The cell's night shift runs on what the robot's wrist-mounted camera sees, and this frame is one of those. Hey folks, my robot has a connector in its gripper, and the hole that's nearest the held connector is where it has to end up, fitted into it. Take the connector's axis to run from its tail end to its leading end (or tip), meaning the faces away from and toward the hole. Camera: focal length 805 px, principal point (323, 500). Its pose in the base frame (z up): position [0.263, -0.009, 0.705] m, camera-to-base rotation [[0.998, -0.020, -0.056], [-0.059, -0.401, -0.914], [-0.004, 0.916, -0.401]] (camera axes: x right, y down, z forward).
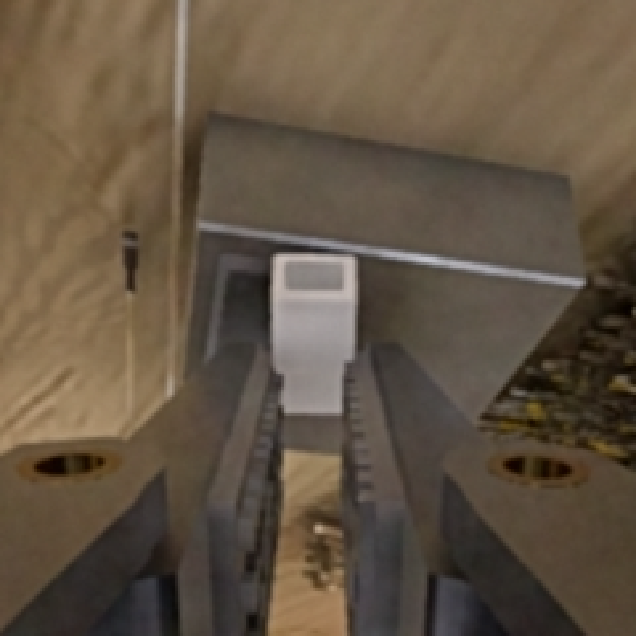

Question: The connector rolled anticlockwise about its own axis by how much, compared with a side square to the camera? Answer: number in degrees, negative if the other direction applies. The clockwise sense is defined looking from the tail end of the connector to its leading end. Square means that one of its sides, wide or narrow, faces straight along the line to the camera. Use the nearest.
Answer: 0.1
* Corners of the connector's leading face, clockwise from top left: (273, 252), (356, 253), (346, 376), (280, 375)
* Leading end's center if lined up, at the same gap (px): (264, 363)
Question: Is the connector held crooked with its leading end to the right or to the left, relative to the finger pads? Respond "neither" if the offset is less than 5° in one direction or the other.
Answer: neither
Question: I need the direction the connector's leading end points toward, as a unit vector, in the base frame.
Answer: [0.00, -0.01, -1.00]
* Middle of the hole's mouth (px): (264, 343)
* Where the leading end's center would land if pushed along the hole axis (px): (314, 300)
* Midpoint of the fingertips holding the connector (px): (312, 435)
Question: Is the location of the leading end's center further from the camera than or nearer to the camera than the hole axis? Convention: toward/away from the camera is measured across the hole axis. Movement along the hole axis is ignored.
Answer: Nearer
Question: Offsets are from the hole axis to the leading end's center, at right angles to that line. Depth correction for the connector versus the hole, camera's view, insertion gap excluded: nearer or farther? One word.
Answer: farther
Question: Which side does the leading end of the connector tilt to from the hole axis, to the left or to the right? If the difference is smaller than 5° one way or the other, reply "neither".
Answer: neither
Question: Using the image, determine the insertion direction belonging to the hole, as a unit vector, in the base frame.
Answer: [0.00, 0.00, -1.00]
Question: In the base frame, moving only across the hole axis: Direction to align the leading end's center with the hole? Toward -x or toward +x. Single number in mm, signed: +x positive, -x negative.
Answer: -8
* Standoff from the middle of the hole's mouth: 3 mm
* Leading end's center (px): (314, 321)
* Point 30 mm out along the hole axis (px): (257, 532)
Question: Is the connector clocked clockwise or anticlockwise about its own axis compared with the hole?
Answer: Anticlockwise
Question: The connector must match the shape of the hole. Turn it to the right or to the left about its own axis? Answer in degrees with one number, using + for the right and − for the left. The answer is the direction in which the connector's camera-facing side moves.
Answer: 11.1
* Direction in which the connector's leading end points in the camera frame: [0.01, -0.91, 0.41]
